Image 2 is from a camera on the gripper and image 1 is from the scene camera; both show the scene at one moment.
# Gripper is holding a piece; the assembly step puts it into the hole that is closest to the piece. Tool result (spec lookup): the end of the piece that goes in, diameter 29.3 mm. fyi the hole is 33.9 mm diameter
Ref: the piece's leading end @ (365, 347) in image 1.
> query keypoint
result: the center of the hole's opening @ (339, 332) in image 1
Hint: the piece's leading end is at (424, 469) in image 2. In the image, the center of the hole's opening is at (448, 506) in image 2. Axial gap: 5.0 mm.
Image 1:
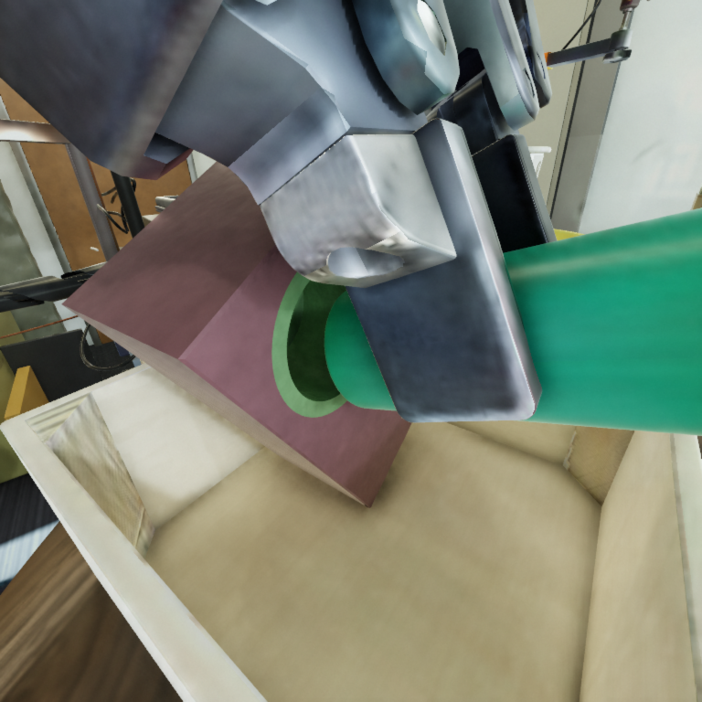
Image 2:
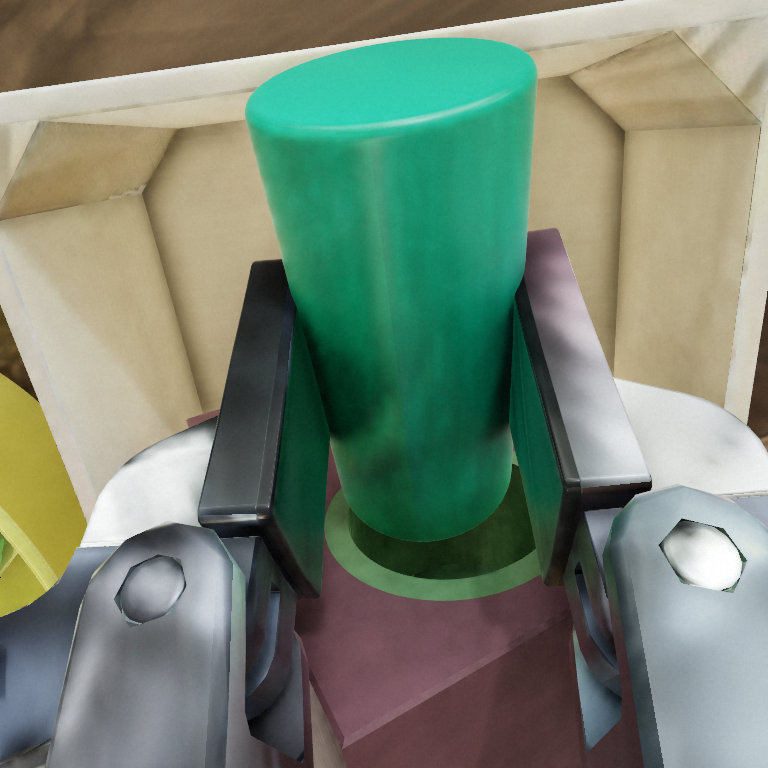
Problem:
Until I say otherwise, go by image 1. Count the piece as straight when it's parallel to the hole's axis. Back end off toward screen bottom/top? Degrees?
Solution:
Toward screen top, 16.5°
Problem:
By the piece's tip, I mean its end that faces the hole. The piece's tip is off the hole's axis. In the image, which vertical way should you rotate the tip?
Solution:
Up
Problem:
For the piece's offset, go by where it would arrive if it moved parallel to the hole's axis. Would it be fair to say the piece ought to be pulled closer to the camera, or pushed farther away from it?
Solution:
pulled
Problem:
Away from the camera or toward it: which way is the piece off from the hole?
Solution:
away
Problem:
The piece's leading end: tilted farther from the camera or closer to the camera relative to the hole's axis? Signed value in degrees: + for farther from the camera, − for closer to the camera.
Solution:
10.3
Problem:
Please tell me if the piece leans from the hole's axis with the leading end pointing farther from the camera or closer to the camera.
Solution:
Farther
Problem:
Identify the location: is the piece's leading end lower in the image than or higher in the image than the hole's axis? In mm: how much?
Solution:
1.7 mm lower
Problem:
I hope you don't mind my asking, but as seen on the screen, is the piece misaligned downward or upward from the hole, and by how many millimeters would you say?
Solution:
Downward, 1.7 mm
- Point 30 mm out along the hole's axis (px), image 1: (464, 366)
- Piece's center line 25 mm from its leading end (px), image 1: (466, 337)
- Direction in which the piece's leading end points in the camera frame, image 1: [-0.75, 0.06, 0.66]
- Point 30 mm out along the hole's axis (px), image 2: (432, 335)
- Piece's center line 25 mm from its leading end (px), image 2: (410, 357)
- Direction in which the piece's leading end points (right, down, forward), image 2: [0.13, 0.73, 0.67]
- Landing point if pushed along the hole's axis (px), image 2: (427, 493)
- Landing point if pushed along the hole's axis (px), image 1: (348, 342)
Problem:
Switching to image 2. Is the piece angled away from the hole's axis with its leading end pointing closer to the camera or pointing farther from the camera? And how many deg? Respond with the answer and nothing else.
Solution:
19.4° farther
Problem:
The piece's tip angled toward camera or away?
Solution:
away
